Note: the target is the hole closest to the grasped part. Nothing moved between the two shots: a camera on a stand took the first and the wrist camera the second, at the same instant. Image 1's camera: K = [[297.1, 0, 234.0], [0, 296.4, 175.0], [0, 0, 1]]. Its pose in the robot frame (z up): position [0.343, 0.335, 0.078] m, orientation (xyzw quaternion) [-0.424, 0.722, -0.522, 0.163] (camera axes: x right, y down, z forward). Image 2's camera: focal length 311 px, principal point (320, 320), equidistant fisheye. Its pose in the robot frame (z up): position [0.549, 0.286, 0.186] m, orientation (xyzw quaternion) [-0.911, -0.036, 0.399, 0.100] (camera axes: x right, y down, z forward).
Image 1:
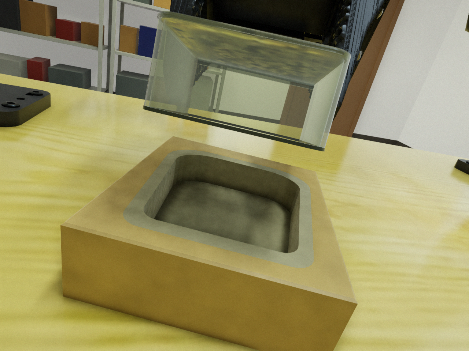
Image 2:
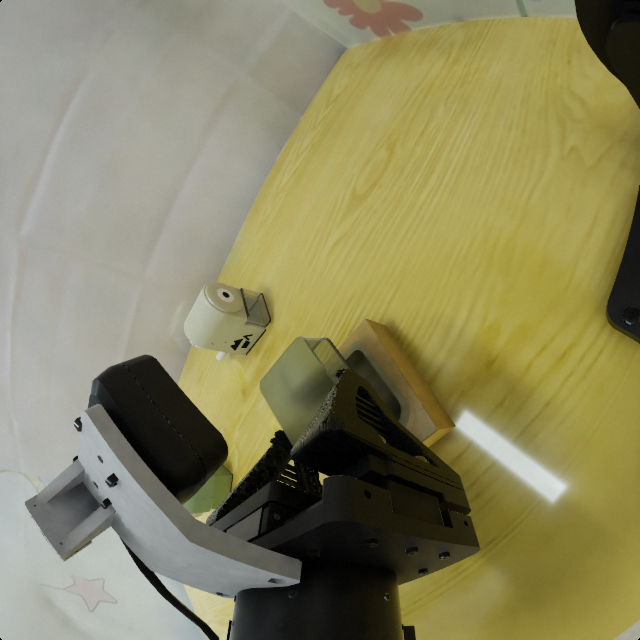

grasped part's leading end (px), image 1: (239, 129)
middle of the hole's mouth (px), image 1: (232, 191)
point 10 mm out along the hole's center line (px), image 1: (237, 167)
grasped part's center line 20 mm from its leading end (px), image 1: (253, 69)
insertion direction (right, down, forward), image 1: [-0.21, 0.89, 0.40]
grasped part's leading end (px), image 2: (328, 396)
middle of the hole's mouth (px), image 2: (355, 404)
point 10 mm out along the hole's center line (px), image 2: (345, 404)
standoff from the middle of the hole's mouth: 25.4 mm
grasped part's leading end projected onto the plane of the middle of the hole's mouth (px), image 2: (355, 398)
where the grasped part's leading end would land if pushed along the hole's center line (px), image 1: (224, 193)

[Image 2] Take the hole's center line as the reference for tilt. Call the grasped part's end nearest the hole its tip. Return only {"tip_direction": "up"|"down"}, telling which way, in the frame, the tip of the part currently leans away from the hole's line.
{"tip_direction": "up"}

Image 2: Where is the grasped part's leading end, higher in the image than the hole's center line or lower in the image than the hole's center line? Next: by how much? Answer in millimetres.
higher, 4.2 mm

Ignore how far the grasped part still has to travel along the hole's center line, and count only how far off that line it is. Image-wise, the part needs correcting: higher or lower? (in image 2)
Lower

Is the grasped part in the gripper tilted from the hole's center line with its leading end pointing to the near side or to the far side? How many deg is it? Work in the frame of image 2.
far side, 9 deg

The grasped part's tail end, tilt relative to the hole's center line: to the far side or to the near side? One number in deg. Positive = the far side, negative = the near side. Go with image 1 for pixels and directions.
+13

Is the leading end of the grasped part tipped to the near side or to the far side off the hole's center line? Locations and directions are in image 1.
near side
